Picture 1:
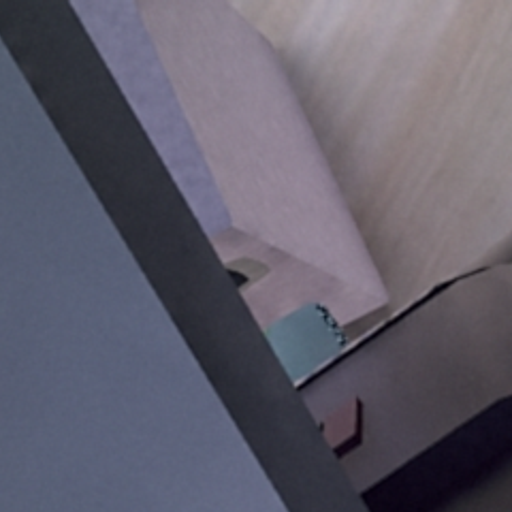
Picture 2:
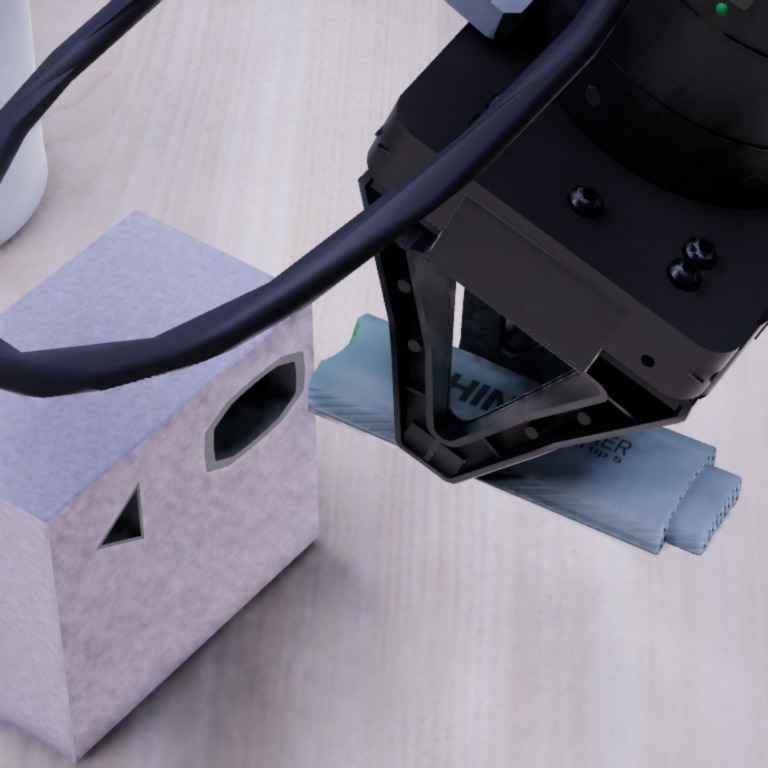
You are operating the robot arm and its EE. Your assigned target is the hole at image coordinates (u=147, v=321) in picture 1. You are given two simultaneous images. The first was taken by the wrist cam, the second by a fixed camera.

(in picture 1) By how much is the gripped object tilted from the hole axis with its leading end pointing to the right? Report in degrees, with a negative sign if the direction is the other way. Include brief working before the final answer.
Leading end at [232, 366]
10 mm back along its center line: [281, 443]
If it were straight, that would be at [269, 450]
The difference has a component of 14.1 px to the right
At about 9.38 px/mm, that's 14.1 / 9.38 = 1.5 mm
Its tail end leans asin(1.5 / 10) = 9° that way, so its leading end points to the left
=> -9
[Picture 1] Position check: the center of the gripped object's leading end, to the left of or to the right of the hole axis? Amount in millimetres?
6.7 mm right
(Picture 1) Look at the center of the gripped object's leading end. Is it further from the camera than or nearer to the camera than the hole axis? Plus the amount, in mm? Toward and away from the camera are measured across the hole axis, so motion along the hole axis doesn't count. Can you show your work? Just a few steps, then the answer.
Picture 1: leading end at [232, 366], hole at [147, 321]
Picture 2: leading end at [338, 362], hole at [255, 411]
Let g be the gap along the axis, d the offset away from picture 1's camera, and s the offset to the right in picture 1
s ≈ 6.7 mm
In picture 1 it looks 7.9 mm out along the axis: 0.96 g + 0.27 d - 0.01 s = 7.9
In picture 2 it looks -15.8 mm across the axis (down is positive): 0.85 d - 0.53 s = -15.8
Solving: g = 12.4 mm, d = -14.4 mm
=> 14.4 mm nearer
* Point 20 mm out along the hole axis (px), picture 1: [213, 473]
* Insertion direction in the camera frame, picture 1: [-0.42, -0.90, 0.12]
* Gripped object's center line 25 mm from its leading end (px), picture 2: [452, 408]
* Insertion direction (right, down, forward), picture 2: [-0.80, -0.40, 0.45]
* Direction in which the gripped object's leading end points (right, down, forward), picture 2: [-0.88, -0.35, 0.33]
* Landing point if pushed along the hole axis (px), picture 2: [288, 337]
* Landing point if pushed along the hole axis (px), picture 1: [187, 265]
